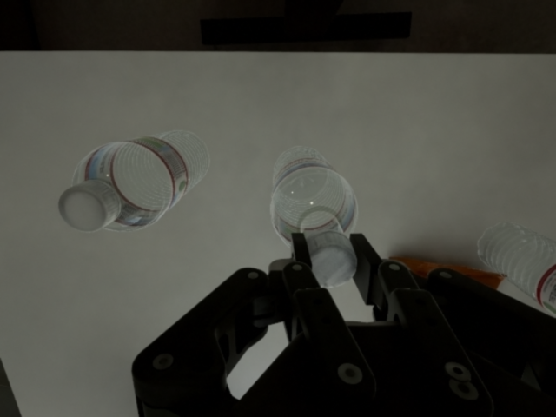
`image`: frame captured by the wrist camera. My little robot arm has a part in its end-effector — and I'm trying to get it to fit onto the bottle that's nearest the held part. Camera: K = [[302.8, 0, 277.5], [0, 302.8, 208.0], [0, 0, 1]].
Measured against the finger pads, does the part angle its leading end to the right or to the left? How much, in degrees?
right, 0.5°
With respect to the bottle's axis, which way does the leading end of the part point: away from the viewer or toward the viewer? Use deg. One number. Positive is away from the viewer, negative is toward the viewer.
-8.1
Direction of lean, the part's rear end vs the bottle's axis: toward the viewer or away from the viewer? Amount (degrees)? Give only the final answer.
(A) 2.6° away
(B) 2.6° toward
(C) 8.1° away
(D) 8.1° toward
C
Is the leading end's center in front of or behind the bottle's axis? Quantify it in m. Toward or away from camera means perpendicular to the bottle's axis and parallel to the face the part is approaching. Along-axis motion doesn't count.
behind, 0.0032 m
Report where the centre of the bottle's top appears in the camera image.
[319, 229]
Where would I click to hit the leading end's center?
[326, 251]
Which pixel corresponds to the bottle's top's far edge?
[326, 249]
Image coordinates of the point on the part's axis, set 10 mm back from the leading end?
[329, 262]
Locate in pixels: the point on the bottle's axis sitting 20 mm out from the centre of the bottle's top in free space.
[324, 242]
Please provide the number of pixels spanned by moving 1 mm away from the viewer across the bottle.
1.5
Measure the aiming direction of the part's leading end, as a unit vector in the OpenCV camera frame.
[-0.02, -0.45, 0.90]
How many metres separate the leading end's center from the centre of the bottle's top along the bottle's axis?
0.0248 m
